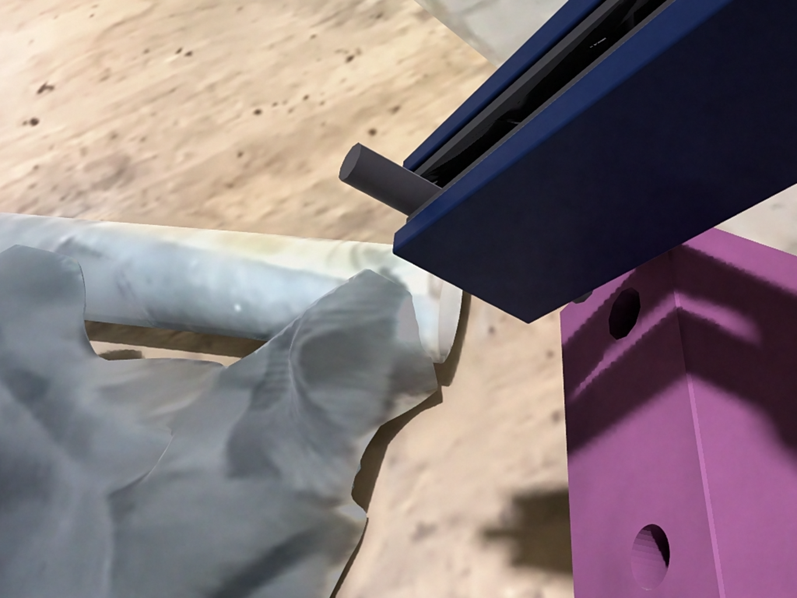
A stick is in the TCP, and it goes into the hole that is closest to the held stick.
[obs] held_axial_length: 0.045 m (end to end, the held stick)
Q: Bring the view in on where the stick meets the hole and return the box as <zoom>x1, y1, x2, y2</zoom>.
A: <zoom>550, 220, 720, 390</zoom>
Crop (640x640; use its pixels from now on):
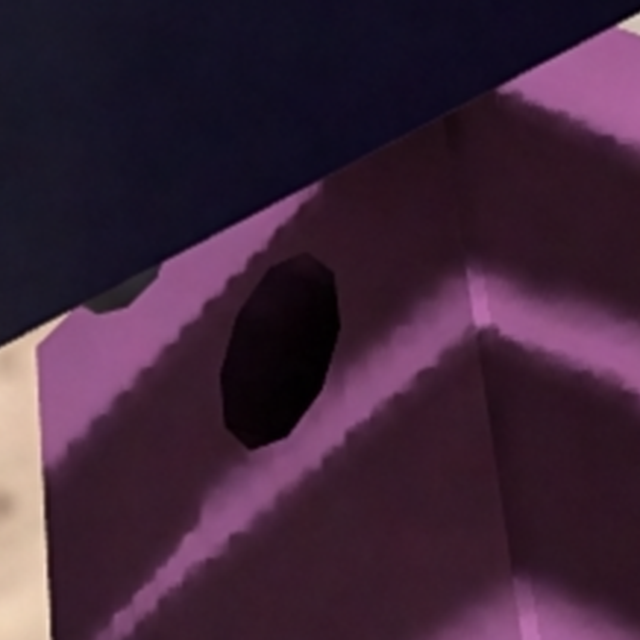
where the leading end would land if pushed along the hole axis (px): [332, 315]

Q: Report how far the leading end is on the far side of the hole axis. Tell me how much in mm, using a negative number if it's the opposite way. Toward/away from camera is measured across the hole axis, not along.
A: -3.5

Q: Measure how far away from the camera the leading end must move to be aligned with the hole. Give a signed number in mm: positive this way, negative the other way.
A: 3.5
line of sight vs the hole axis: 60°
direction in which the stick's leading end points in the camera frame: [0.82, 0.38, 0.42]

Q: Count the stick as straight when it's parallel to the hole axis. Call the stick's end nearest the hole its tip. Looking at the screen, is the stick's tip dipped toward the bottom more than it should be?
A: Yes

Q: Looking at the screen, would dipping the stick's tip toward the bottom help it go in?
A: No
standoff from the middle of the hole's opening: 10.5 mm
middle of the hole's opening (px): [278, 351]

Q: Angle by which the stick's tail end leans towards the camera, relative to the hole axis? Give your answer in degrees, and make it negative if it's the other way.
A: 10
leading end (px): [124, 251]
